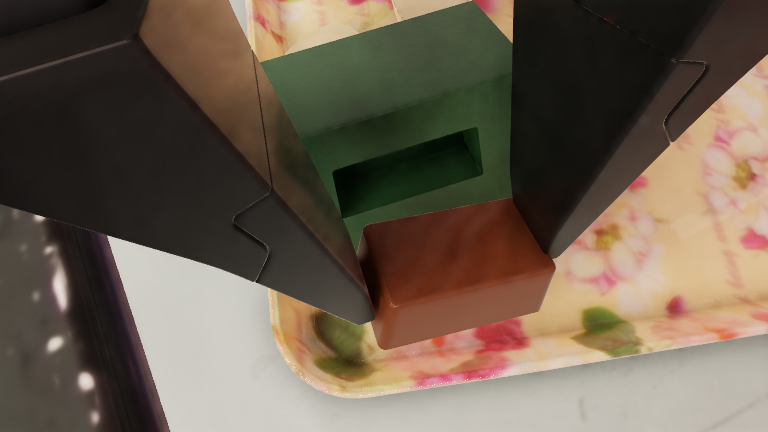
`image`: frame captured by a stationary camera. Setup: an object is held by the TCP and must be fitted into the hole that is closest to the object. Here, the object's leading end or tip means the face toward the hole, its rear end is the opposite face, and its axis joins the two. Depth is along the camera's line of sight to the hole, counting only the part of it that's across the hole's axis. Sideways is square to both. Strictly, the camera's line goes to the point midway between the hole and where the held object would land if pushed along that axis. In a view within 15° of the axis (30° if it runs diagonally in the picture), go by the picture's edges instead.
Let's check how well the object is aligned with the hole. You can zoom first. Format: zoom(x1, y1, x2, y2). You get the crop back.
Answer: zoom(270, 90, 560, 380)
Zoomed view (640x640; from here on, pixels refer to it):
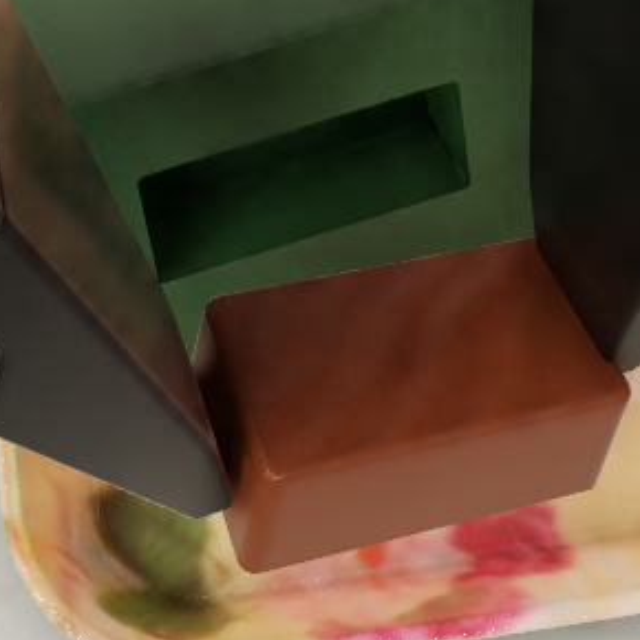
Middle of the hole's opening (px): (308, 184)
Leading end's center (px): (361, 301)
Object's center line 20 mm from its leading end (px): (441, 481)
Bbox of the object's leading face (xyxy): [181, 227, 527, 377]
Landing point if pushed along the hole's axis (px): (307, 182)
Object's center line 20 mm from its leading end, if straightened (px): (439, 471)
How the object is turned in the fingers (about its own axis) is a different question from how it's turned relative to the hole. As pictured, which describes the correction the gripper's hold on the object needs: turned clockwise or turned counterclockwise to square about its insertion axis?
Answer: It needs to be turned counterclockwise.
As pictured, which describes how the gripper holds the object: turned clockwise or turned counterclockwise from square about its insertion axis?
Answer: It's held turned clockwise from square.
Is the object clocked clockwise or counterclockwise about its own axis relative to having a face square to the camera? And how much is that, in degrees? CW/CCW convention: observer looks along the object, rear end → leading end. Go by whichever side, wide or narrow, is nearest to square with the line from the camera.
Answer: Clockwise, 23°
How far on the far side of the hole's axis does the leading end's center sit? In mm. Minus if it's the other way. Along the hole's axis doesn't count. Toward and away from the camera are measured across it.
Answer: -0.3
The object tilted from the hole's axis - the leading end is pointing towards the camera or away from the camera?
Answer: Towards
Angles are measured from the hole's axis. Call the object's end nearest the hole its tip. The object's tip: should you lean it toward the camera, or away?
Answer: away
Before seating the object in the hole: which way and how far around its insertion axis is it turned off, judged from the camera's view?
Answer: clockwise 12°
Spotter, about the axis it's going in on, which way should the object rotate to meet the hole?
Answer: Counterclockwise
